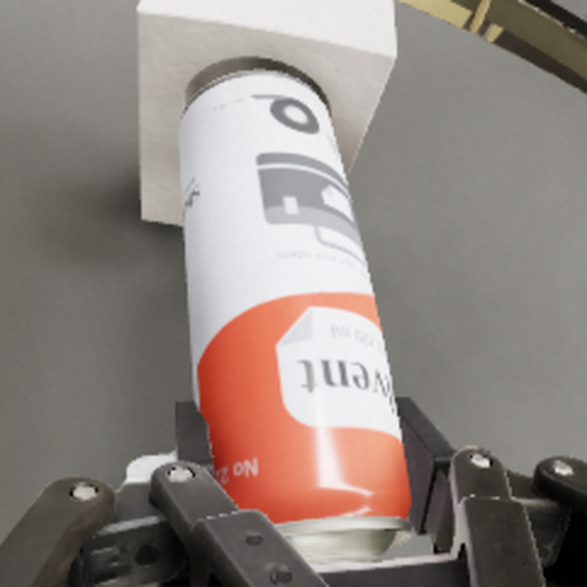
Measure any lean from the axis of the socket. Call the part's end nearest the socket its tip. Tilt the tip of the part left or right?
Right
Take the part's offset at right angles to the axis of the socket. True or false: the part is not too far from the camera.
True
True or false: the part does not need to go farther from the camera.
False
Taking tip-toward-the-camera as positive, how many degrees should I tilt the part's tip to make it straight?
4 degrees
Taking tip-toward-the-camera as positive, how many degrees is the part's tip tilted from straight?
-4 degrees
